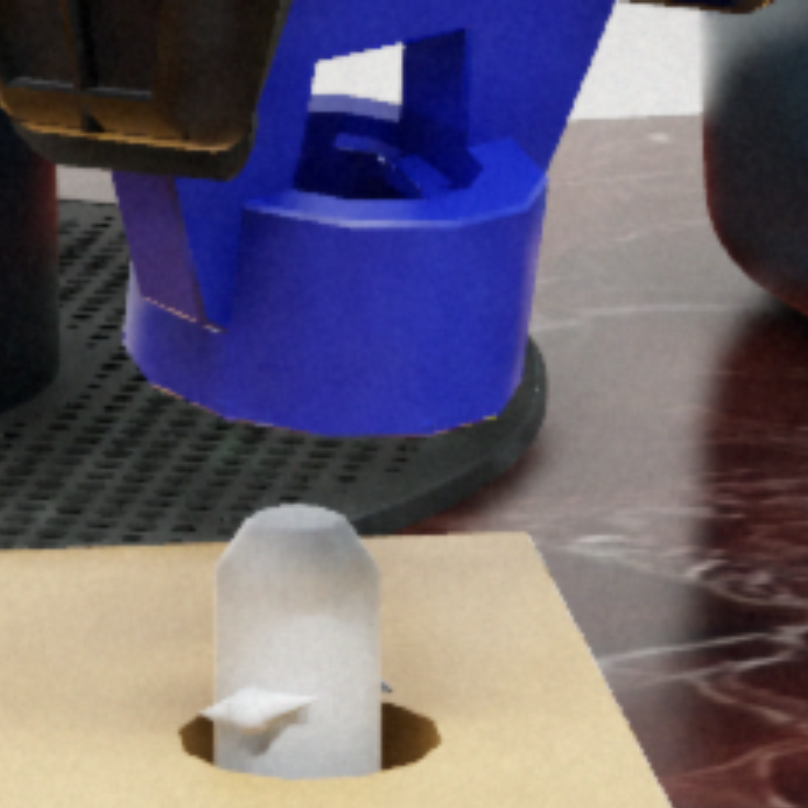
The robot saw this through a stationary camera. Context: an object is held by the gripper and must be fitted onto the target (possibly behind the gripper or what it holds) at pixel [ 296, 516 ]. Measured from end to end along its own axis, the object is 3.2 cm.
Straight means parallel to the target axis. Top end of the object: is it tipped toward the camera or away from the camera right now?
toward
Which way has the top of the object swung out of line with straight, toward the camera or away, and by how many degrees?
Toward the camera, 5.7°
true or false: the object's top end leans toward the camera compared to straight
true
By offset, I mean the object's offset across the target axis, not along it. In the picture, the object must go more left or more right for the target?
More left
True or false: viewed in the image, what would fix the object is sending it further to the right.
False
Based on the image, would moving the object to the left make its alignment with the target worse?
No
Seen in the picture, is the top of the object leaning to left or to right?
right
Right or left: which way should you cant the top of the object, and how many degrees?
Left, 6.4 degrees
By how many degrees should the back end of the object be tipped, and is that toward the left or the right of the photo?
6.4°, toward the left.
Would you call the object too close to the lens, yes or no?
Yes
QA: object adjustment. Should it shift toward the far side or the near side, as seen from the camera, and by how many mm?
Far side, 1 mm
